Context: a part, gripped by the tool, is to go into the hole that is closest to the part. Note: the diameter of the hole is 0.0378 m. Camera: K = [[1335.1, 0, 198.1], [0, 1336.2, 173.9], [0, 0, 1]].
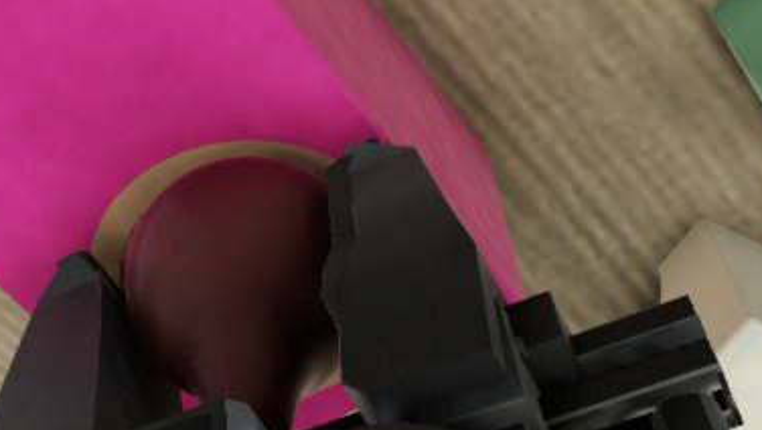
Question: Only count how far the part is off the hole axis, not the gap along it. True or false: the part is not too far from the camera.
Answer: True

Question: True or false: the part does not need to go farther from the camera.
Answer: False

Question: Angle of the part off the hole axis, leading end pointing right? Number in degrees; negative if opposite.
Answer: -0.6

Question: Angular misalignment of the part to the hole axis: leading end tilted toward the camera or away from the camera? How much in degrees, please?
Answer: away, 0.8°
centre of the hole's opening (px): (250, 280)
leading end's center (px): (249, 242)
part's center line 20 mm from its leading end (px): (249, 333)
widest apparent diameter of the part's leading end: 213 px
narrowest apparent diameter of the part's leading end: 175 px
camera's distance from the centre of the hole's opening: 19.2 cm
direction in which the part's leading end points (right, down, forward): [0.03, -0.53, 0.85]

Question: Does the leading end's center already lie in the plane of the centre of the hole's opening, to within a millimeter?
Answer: no
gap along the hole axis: 2.9 mm
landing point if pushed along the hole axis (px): (249, 230)
